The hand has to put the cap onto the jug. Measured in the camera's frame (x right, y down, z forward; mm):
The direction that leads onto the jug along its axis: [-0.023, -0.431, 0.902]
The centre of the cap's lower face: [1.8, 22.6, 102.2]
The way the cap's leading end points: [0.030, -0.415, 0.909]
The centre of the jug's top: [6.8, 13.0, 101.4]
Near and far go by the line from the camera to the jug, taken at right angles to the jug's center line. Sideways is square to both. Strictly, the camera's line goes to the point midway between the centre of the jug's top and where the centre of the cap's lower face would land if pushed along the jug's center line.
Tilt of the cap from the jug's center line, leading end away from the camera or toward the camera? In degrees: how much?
away, 1 deg
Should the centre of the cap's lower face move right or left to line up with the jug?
right
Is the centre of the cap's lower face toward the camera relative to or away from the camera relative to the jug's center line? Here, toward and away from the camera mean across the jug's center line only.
away
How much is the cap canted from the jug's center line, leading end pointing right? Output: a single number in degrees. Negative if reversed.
+3
